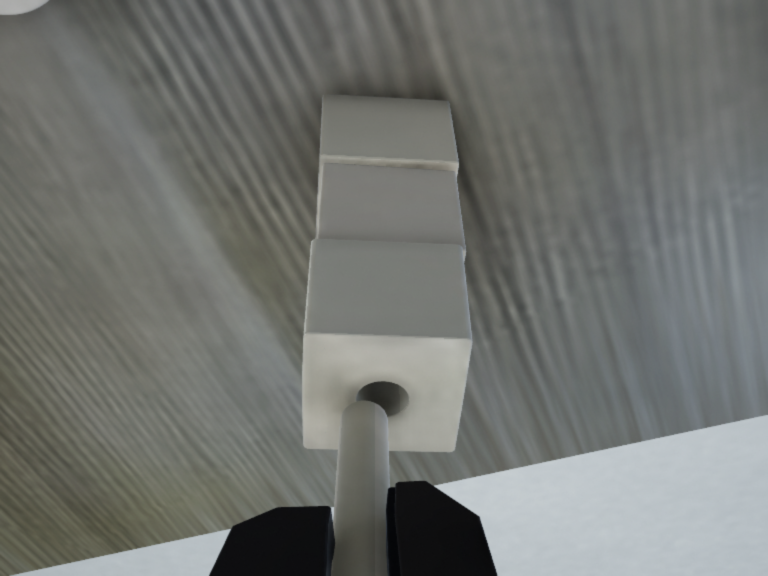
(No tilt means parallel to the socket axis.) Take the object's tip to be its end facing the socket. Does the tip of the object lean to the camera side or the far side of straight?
It leans to the far side, by 18°.

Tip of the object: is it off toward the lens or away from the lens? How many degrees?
Away from the lens, 18°

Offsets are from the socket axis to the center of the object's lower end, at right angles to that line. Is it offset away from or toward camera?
Away

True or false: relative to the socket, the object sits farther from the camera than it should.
True

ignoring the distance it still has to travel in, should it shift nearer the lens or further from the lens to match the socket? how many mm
nearer the lens, 3 mm

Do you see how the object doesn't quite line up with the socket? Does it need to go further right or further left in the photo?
It needs to go further right.
